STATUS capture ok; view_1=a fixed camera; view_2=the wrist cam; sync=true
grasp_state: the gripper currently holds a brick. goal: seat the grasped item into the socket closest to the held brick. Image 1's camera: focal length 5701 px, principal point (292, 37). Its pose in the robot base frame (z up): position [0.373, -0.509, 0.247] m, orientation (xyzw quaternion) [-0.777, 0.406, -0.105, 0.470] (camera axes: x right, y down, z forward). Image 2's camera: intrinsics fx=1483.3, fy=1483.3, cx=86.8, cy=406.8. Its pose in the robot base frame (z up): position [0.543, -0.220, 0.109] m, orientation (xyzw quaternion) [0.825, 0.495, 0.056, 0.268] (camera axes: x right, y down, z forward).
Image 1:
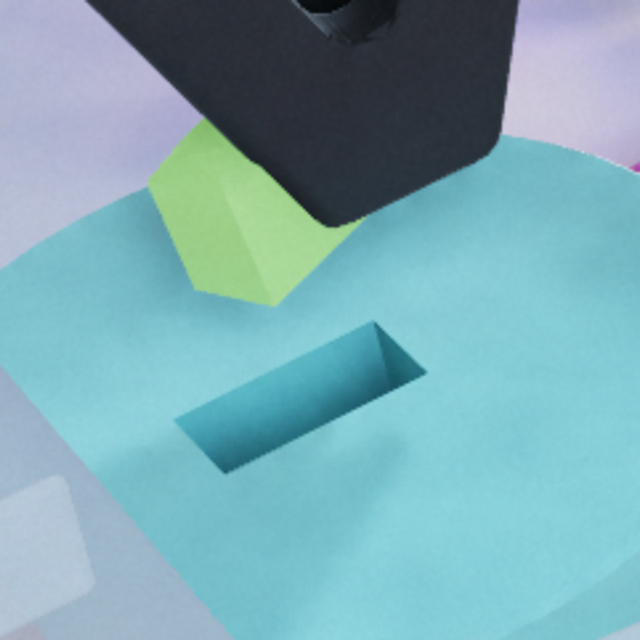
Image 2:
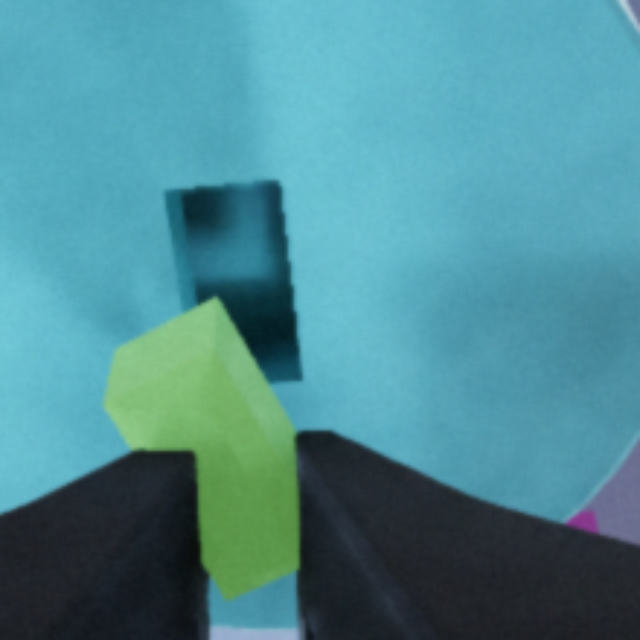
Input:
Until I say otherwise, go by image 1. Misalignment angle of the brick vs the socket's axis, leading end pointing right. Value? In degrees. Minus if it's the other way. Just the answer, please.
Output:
7

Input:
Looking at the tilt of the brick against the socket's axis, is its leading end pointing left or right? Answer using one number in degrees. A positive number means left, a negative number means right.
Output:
-7

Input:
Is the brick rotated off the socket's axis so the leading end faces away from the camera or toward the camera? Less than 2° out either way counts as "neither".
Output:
toward

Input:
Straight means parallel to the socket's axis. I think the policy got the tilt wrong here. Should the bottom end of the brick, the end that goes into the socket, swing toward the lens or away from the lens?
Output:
away

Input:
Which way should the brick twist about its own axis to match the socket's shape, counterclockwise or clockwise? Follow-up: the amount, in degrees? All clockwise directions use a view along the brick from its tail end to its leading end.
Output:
clockwise, 22°

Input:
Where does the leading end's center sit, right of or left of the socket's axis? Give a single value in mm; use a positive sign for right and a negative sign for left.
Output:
3.6

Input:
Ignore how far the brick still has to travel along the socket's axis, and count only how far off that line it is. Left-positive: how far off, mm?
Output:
-3.6 mm

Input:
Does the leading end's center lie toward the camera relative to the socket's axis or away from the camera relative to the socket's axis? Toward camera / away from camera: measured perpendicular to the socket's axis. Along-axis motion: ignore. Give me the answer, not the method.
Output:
away

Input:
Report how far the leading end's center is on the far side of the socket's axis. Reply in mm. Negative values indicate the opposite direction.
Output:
1.0
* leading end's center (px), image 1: (305, 229)
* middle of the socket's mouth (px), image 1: (300, 396)
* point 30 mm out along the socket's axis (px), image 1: (204, 57)
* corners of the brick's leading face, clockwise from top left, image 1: (195, 289), (335, 154), (415, 169), (274, 307)
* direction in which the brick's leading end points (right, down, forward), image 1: [0.34, 0.80, 0.49]
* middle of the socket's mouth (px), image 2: (235, 288)
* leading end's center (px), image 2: (222, 418)
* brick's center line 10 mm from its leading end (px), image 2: (220, 482)
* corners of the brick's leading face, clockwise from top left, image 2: (115, 349), (217, 296), (328, 485), (228, 532)
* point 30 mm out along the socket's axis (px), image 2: (190, 507)
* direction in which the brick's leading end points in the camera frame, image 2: [0.10, -0.40, 0.91]
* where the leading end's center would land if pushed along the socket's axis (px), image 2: (239, 332)
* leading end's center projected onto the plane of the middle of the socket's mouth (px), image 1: (345, 375)

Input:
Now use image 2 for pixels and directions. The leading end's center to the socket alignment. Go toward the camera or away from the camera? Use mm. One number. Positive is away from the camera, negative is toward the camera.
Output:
-3.6

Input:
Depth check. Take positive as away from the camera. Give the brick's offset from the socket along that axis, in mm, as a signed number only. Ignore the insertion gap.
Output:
+3.6
